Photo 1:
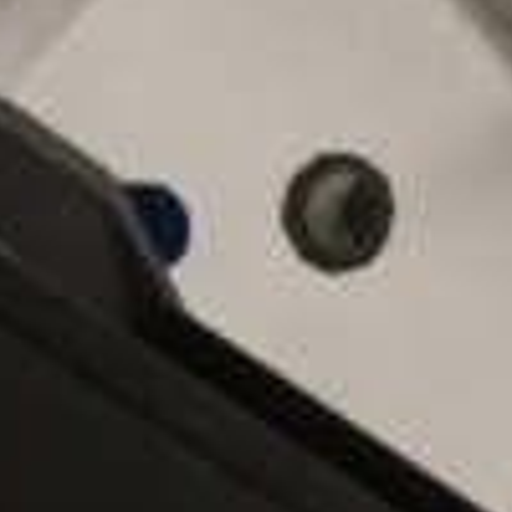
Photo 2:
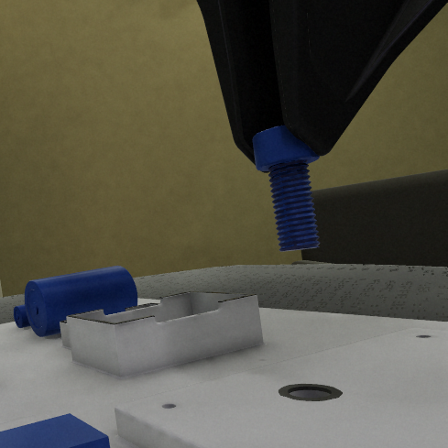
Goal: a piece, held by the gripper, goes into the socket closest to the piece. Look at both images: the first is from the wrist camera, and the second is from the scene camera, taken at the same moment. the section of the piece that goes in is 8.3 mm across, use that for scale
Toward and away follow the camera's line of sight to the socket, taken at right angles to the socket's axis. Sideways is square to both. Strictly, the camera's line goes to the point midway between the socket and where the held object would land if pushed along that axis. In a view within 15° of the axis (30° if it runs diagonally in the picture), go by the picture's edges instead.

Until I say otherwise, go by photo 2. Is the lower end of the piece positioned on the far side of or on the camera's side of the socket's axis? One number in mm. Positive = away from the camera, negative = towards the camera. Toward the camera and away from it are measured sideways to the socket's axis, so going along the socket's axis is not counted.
-1.3
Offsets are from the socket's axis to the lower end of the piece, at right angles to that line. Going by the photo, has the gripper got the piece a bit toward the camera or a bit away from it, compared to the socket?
A bit toward the camera, 1.3 mm.
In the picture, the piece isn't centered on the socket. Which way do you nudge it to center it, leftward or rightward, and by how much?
Leftward, 1.8 mm
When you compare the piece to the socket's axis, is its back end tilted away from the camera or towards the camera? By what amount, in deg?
Away, 6°
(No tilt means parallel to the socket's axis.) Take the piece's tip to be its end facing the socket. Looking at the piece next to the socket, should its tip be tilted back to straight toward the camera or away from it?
Its tip should be tilted back away from the camera.
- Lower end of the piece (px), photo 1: [149, 228]
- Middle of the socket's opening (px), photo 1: [337, 212]
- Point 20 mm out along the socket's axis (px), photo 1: [242, 211]
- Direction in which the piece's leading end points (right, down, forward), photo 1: [0.51, -0.05, 0.86]
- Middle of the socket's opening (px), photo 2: [309, 391]
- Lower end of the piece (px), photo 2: [299, 249]
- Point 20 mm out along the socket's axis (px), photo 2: [298, 308]
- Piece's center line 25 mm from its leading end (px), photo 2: [285, 143]
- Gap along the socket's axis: 34.0 mm
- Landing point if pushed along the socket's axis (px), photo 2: [318, 393]
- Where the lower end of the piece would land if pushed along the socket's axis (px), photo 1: [324, 228]
